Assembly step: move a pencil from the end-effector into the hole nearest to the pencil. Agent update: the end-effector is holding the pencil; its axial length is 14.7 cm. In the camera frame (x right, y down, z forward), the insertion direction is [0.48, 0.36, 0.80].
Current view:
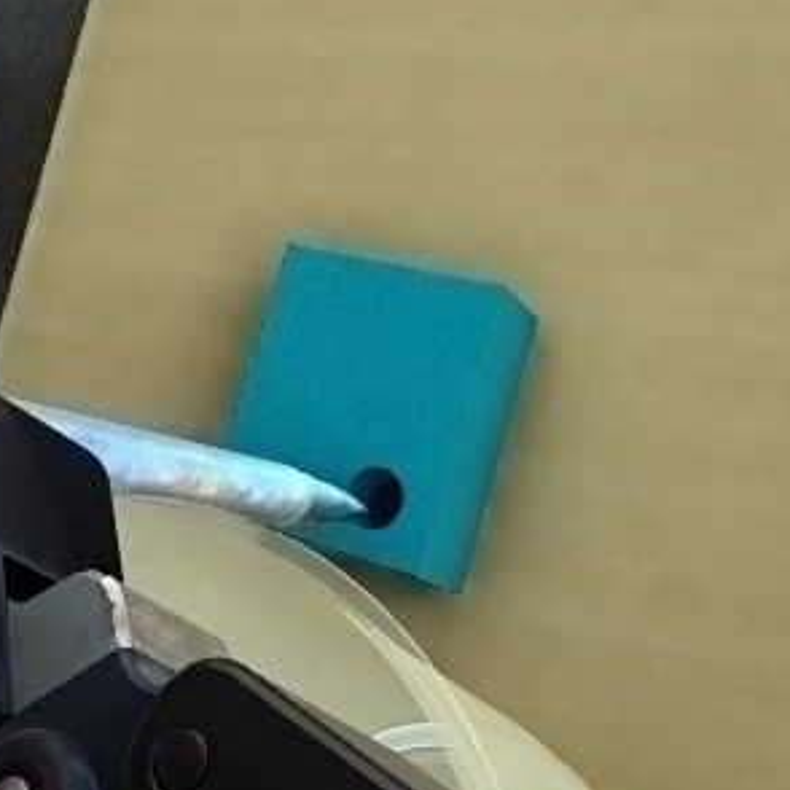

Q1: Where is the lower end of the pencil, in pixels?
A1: (367, 513)
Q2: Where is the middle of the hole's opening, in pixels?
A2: (373, 498)
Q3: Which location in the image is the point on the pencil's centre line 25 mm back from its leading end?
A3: (300, 497)
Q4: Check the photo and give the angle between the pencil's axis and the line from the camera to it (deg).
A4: 24
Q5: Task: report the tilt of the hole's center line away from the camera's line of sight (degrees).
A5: 24
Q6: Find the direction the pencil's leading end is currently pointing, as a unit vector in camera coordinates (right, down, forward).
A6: [0.52, 0.28, 0.81]
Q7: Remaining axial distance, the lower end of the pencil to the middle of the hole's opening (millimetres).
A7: 1.4 mm
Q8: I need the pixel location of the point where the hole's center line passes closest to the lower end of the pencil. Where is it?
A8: (370, 496)
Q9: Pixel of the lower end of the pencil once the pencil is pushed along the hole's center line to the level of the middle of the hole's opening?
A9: (370, 514)
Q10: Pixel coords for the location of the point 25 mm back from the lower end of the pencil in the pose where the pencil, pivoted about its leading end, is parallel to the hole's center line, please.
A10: (305, 484)
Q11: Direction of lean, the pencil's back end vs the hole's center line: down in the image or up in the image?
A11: down
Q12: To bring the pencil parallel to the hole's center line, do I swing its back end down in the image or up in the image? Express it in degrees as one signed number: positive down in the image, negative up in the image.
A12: -5
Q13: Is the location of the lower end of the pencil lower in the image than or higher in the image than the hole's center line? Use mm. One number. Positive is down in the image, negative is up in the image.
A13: 2.7
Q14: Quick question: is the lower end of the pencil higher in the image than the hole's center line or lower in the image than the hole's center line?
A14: lower
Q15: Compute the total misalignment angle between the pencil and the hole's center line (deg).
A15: 5
